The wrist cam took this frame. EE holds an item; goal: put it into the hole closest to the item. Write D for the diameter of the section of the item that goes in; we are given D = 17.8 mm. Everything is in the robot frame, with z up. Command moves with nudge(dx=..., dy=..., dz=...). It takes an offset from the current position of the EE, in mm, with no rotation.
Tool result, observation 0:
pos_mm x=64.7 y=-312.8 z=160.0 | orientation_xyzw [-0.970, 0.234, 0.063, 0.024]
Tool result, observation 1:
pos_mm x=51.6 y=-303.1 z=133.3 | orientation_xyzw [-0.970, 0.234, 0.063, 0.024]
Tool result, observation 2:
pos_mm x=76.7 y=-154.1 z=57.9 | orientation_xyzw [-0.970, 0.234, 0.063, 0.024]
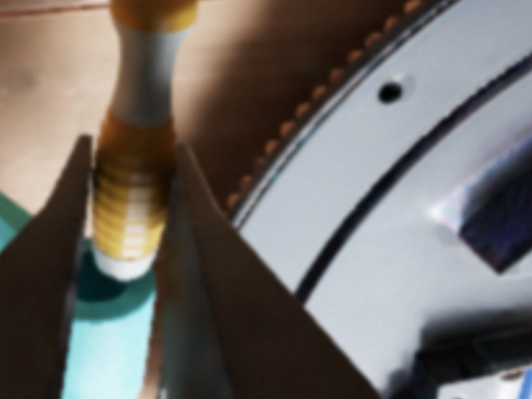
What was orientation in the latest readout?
[-0.970, 0.234, 0.063, 0.024]
